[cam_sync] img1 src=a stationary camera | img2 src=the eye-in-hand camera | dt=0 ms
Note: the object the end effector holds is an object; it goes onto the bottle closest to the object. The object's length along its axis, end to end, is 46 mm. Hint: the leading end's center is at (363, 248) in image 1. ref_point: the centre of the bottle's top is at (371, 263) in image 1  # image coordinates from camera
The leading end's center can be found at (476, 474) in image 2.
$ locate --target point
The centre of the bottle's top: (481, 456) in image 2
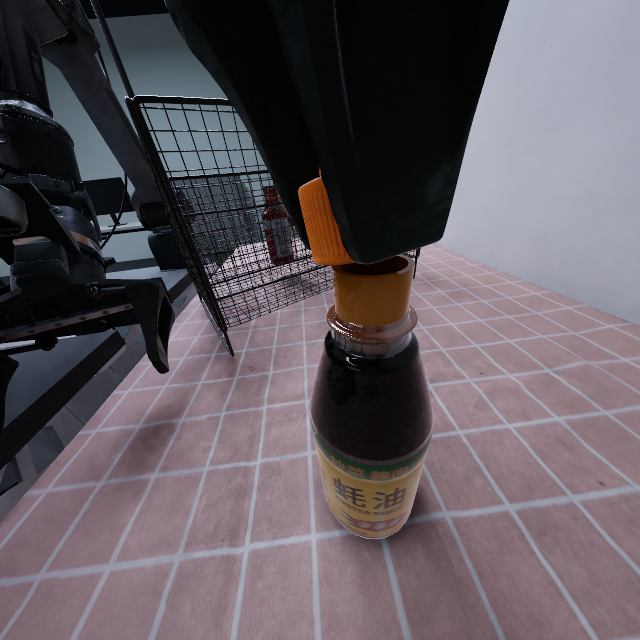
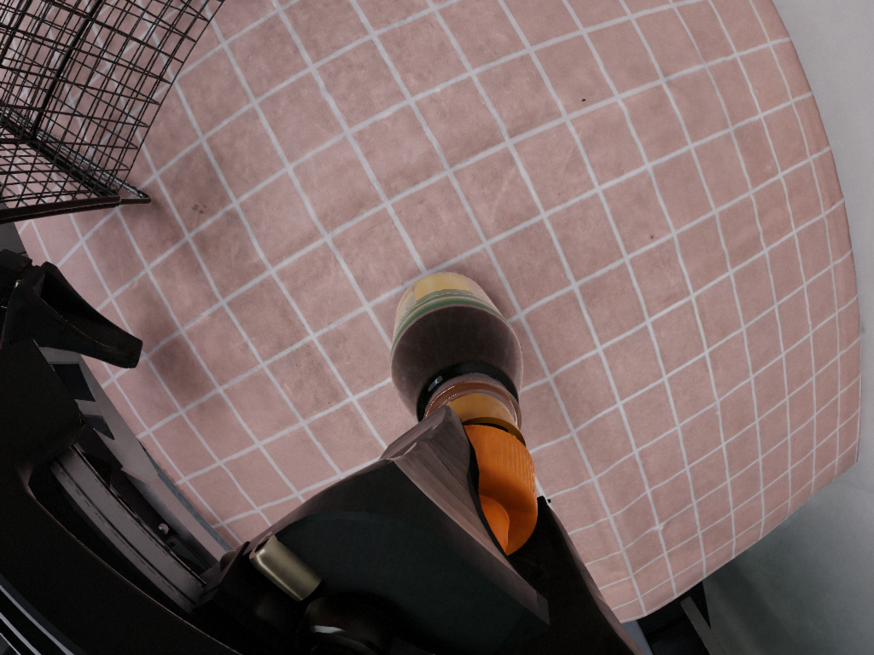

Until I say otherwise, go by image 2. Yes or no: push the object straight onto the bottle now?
No. Swing the object's tail end 10 degrees right and 3 degrees away from the camera, pivoting on its leading end. Move the object 2.5 mm right and 1.8 mm towards the camera. Then guide it straight on.
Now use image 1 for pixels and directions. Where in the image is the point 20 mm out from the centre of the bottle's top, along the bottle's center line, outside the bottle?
(373, 190)
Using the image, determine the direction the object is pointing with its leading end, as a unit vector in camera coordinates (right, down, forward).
[0.25, 0.87, 0.43]
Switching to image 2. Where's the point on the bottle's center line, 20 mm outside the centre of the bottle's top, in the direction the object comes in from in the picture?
(493, 501)
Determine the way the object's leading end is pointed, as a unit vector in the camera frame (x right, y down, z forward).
[0.12, -0.26, 0.96]
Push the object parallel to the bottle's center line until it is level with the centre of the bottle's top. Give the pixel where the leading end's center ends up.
(473, 464)
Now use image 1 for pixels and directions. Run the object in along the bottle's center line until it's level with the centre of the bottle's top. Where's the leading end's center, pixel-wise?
(363, 265)
